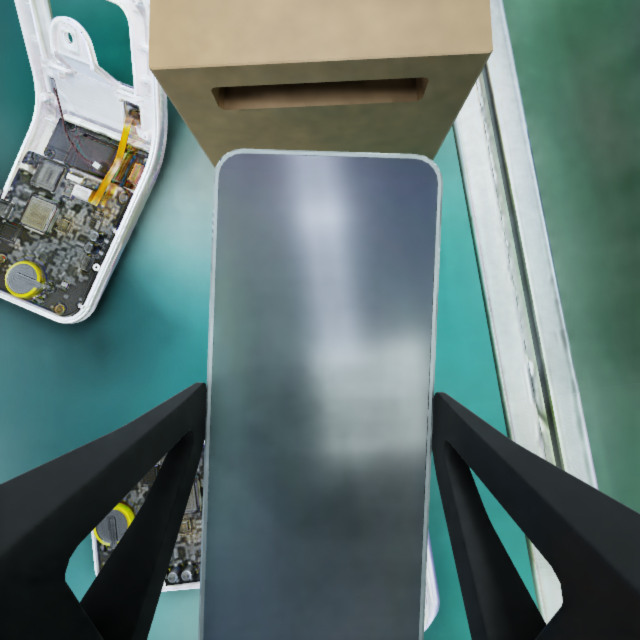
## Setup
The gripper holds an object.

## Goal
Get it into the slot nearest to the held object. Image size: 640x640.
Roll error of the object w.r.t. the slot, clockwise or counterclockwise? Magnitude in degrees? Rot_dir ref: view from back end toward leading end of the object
Clockwise, 1.1°
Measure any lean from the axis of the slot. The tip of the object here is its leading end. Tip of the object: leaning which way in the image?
Right
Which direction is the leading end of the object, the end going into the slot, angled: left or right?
right
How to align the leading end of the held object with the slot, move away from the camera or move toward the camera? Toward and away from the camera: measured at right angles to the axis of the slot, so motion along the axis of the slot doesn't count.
Away
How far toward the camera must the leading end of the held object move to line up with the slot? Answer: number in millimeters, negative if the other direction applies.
-8.3
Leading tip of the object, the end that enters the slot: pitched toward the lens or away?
Toward the lens
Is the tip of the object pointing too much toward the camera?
Yes
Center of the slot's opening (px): [319, 94]
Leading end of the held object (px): [328, 156]
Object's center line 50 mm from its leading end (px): [322, 309]
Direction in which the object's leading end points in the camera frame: [0.04, -1.00, -0.01]
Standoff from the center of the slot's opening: 27.7 mm
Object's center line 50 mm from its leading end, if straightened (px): [332, 308]
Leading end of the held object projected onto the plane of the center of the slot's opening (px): [326, 76]
